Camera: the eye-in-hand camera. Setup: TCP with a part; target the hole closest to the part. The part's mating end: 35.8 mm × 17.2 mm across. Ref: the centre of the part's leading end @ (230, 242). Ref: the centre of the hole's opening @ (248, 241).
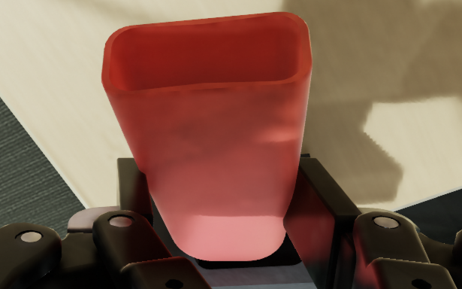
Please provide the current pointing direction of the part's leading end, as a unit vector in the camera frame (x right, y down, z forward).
[0.22, 0.50, 0.84]
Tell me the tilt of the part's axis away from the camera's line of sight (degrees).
22°
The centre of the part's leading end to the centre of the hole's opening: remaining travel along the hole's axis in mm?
1.2 mm
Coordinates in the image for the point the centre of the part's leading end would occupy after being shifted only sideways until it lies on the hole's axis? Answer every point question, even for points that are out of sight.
(247, 239)
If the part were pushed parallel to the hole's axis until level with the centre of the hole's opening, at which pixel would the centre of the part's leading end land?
(230, 243)
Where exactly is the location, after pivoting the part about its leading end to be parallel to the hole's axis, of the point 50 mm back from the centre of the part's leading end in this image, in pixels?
(216, 166)
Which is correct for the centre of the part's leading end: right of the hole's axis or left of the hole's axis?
Left
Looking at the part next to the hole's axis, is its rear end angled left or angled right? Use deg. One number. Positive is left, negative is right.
-1
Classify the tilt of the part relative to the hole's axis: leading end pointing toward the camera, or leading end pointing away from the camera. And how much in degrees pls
Away, 4°
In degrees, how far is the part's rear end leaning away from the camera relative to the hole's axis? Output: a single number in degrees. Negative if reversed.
-4
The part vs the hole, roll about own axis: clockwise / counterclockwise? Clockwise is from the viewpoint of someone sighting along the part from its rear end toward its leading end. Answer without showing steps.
Clockwise
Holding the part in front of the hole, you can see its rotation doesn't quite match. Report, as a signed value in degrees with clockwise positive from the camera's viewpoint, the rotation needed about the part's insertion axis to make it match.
-2 degrees
